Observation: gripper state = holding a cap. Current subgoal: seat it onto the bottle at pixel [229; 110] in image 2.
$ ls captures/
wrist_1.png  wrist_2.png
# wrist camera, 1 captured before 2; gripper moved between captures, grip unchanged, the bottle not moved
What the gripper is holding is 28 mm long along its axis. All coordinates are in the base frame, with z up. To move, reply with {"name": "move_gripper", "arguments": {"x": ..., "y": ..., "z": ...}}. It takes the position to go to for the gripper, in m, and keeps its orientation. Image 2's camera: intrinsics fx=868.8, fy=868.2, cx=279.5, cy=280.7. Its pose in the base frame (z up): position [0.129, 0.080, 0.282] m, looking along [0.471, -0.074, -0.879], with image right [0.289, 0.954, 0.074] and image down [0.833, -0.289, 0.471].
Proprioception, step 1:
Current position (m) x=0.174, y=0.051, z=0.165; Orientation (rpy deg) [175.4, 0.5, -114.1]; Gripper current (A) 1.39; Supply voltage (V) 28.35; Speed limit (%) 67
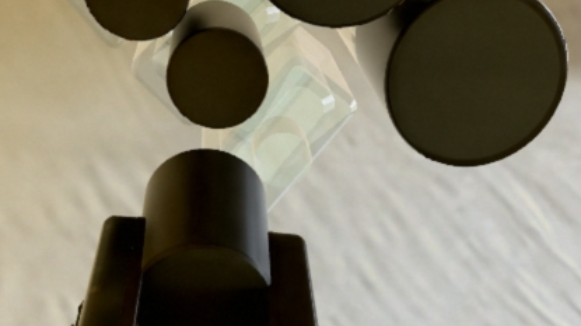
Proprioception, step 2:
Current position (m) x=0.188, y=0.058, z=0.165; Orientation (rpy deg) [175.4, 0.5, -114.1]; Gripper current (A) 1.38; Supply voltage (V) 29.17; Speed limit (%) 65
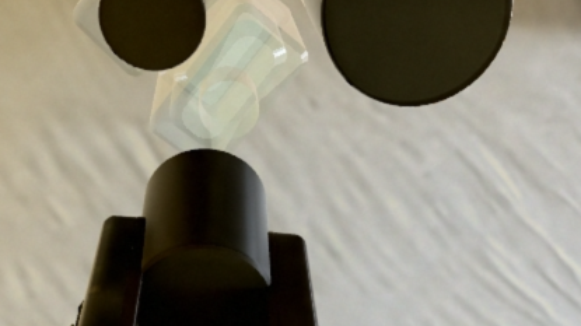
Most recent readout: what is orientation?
[175.4, 0.5, -114.1]
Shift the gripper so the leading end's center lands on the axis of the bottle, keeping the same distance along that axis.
{"name": "move_gripper", "arguments": {"x": 0.189, "y": 0.063, "z": 0.165}}
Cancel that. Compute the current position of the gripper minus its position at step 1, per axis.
x=0.014, y=0.007, z=0.000
